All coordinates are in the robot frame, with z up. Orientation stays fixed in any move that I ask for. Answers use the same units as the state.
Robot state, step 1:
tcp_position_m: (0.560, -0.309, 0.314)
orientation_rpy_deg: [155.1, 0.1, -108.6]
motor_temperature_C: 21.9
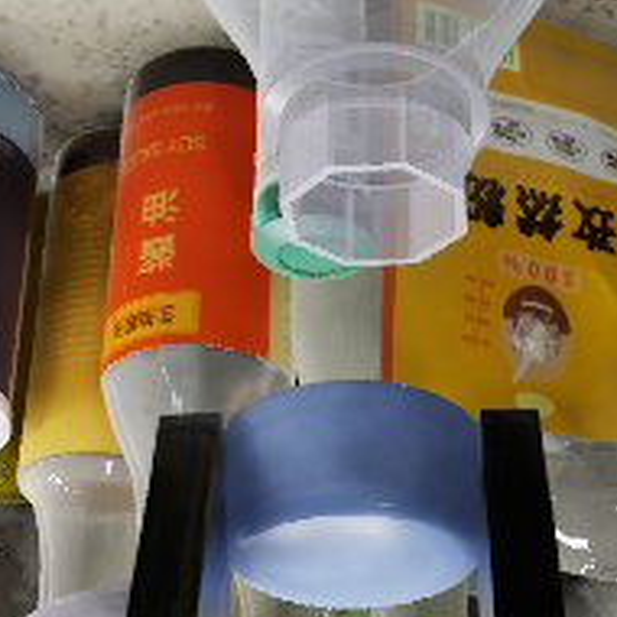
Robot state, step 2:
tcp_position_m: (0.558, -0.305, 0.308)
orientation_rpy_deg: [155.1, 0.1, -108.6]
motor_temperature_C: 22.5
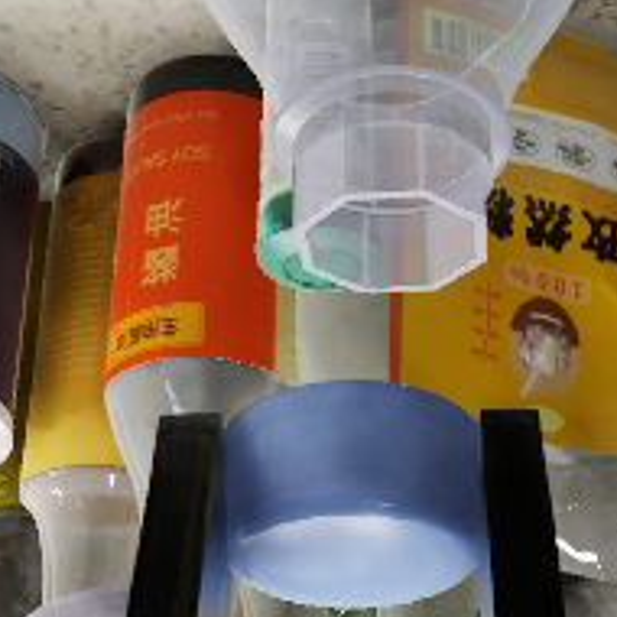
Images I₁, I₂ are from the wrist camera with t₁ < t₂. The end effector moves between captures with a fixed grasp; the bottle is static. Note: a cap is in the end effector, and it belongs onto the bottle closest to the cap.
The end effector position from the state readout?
(0.558, -0.305, 0.308)

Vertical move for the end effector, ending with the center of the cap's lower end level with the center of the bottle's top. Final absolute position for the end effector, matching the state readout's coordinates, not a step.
(0.558, -0.305, 0.279)

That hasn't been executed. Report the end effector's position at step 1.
(0.560, -0.309, 0.314)
